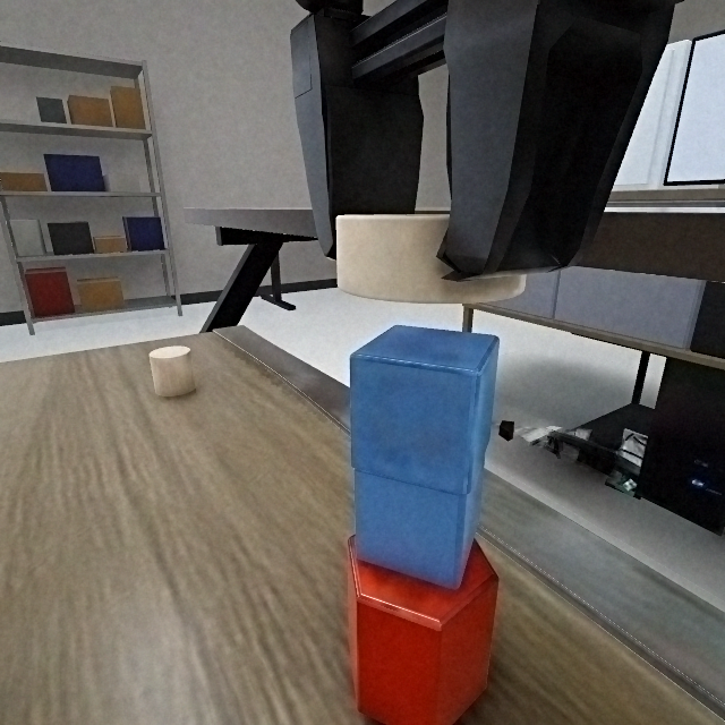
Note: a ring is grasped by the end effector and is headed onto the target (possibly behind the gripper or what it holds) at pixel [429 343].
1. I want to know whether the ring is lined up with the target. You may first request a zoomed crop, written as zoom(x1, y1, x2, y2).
zoom(250, 80, 600, 430)
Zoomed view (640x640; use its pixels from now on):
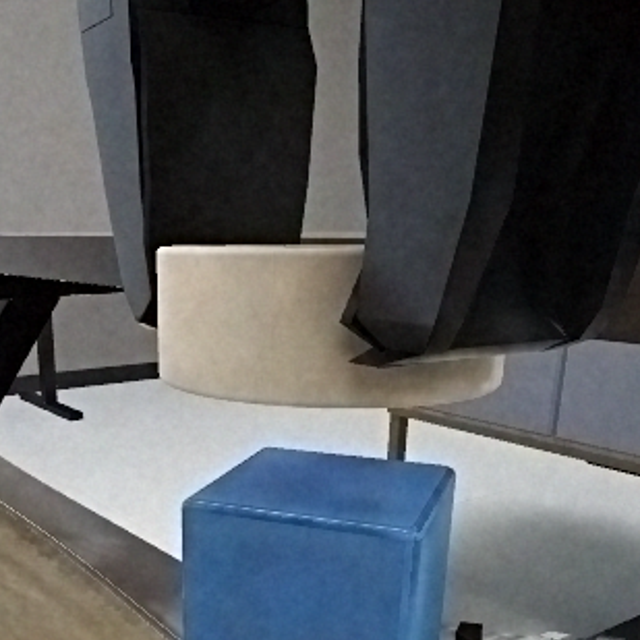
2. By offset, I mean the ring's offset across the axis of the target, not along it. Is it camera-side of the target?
Yes.
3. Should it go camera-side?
No.
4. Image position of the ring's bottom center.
[325, 377]
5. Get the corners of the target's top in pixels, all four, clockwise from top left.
[176, 499], [261, 443], [460, 464], [421, 533]
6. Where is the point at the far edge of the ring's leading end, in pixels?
[327, 355]
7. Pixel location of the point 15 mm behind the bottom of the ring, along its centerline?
[331, 248]
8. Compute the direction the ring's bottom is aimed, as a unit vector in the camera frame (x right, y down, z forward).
[0.00, 0.95, 0.32]
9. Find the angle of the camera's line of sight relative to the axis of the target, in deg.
73°
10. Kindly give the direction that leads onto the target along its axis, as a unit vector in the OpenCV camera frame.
[0.01, 0.94, 0.33]
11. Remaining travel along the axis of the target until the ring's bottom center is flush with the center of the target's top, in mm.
14.1 mm
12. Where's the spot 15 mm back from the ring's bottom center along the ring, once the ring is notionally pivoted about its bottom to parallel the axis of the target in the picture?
[331, 248]
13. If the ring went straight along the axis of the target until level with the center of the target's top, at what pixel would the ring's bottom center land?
[320, 487]
